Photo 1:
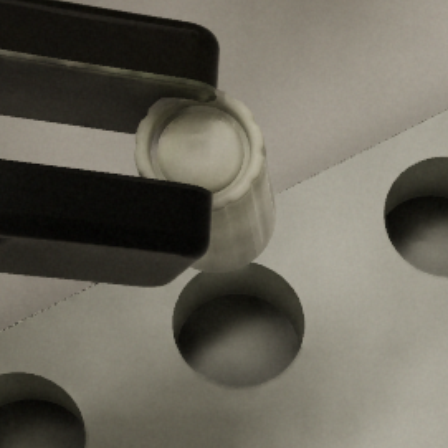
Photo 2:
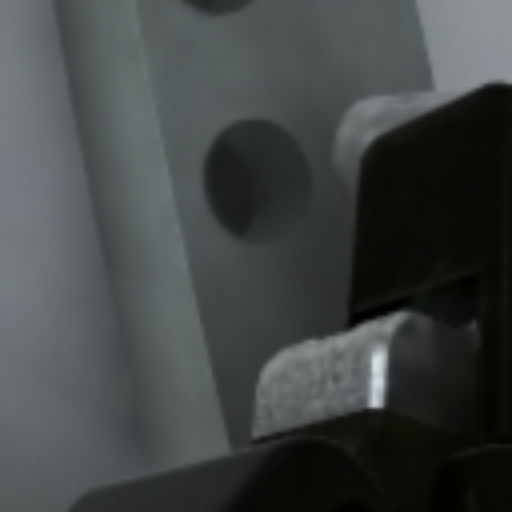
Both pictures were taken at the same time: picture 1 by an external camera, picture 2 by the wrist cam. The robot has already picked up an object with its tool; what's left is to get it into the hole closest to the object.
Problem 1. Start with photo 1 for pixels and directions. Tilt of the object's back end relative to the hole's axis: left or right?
left
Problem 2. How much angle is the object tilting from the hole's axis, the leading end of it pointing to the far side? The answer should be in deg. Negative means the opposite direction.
5
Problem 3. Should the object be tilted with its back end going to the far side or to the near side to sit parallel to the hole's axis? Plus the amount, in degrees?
far side, 5°
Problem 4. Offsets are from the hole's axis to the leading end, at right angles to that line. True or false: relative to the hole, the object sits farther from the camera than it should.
True
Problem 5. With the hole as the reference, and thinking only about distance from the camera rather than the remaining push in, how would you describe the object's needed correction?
Closer to the camera
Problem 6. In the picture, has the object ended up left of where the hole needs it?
Yes
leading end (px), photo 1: (216, 214)
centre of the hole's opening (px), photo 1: (238, 323)
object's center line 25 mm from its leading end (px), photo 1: (201, 156)
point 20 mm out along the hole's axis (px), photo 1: (240, 282)
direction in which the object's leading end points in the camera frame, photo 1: [-0.09, 0.12, 0.99]
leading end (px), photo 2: (378, 156)
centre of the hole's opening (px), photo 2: (259, 181)
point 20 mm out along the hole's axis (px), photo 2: (334, 162)
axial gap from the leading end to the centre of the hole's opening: 35.8 mm
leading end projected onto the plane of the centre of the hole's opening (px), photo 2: (233, 192)
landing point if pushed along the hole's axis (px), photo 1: (217, 298)
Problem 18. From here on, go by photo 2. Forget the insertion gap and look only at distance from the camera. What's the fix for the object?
Move it away from the camera.
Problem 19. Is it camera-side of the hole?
Yes.
